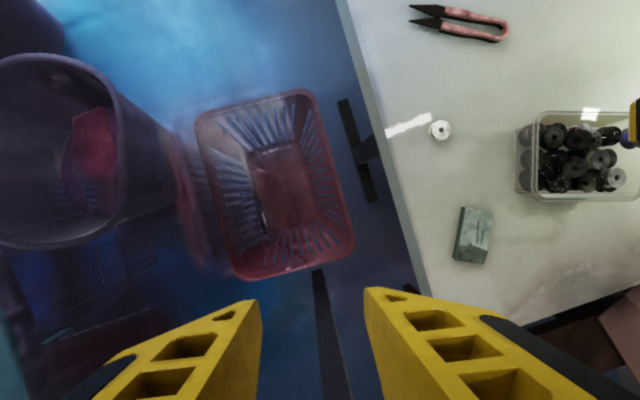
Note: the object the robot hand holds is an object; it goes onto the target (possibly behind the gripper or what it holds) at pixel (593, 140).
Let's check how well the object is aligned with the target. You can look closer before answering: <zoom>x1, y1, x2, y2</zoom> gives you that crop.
<zoom>540, 80, 640, 180</zoom>
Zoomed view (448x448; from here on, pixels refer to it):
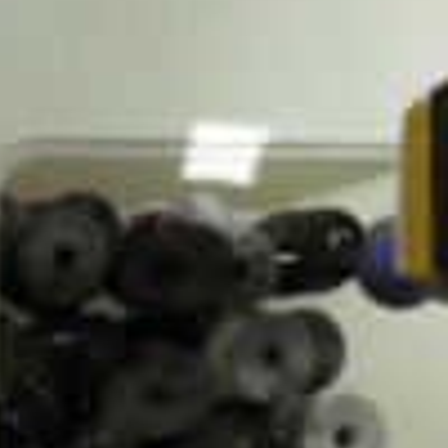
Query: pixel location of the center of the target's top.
(239, 269)
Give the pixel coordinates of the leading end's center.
(401, 261)
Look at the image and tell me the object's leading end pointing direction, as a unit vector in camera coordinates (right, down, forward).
[0.02, -0.03, 1.00]
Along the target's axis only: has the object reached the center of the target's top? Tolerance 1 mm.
No
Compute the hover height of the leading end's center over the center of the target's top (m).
0.0297 m
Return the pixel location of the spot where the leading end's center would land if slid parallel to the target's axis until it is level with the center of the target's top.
(252, 285)
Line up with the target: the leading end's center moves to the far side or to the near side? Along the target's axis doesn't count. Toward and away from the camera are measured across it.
Near side
